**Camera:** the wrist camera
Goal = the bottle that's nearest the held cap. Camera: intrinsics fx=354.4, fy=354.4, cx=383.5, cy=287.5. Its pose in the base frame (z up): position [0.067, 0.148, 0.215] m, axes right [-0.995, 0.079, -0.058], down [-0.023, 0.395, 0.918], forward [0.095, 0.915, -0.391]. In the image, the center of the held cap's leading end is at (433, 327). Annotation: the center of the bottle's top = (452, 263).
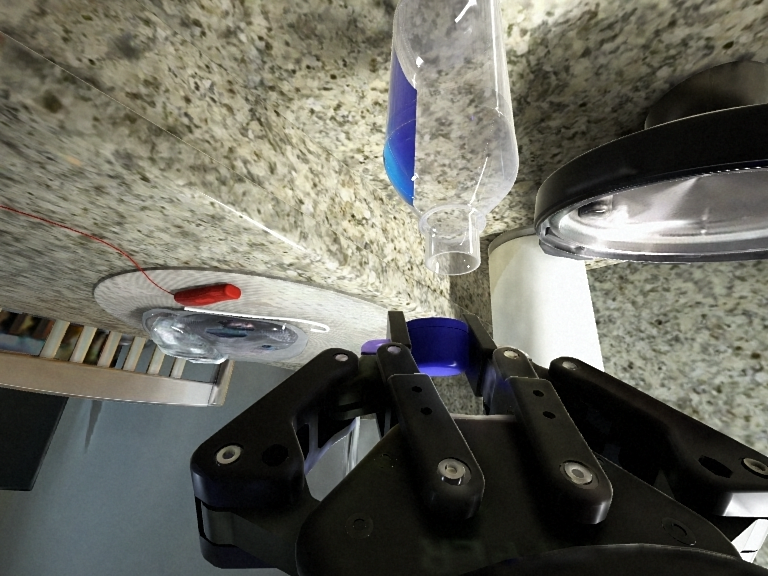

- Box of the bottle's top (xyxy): [425, 250, 480, 275]
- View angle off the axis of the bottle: 63°
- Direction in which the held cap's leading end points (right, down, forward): [0.03, -0.92, 0.38]
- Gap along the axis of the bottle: 29 mm
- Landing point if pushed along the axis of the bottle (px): (434, 270)
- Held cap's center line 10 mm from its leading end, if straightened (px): (433, 349)
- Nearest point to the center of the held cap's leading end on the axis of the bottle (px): (453, 322)

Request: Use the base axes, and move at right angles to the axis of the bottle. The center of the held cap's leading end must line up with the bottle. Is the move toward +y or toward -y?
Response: -y

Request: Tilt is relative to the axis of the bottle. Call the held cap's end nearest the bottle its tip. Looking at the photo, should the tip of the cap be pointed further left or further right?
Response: It should be pointed further right.

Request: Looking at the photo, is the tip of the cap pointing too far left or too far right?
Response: It's pointing too far left.

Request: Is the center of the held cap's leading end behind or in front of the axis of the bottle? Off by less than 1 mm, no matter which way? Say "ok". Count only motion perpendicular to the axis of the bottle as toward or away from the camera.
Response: Behind

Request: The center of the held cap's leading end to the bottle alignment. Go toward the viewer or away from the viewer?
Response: Toward

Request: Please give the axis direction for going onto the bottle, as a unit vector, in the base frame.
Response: [0.00, 0.00, -1.00]

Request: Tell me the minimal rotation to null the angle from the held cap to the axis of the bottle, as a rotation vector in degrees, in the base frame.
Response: [1, 2, 0]

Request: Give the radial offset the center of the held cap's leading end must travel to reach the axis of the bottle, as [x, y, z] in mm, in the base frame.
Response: [-8.0, -7.3, 0.0]

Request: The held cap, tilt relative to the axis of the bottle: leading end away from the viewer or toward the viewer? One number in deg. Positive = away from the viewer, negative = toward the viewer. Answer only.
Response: -1

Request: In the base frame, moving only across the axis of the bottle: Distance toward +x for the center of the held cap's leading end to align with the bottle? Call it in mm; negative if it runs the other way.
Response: -8

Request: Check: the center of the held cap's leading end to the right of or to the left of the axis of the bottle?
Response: Left
